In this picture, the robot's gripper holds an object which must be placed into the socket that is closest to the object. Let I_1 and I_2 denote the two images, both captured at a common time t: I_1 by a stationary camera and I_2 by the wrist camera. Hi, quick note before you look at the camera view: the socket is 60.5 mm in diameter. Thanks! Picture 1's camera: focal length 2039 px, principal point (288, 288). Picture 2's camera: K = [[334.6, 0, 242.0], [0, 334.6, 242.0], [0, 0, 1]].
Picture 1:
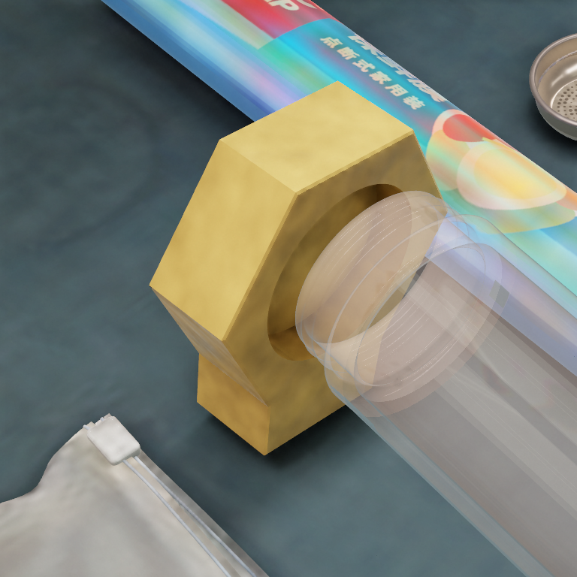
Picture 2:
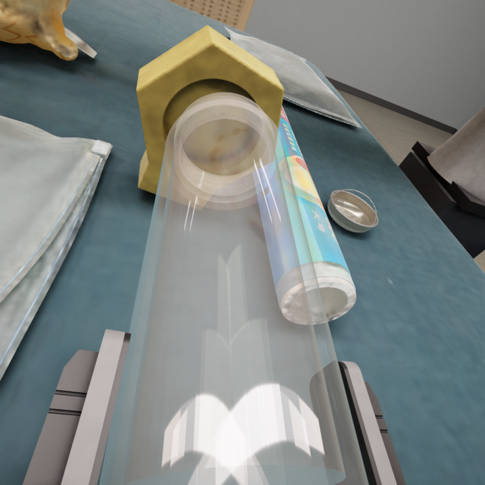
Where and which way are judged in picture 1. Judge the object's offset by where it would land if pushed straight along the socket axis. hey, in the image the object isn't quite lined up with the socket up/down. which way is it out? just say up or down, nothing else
up
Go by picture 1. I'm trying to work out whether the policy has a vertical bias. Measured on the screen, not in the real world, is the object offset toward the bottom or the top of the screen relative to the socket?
Top
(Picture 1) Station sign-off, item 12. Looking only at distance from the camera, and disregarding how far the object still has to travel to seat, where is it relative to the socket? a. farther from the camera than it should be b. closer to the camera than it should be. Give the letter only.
a
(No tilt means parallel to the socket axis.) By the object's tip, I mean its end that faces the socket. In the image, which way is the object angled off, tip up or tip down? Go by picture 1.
Tip up
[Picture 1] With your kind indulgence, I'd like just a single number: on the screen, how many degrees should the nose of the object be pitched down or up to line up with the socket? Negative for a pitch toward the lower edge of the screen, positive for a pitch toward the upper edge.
-6°
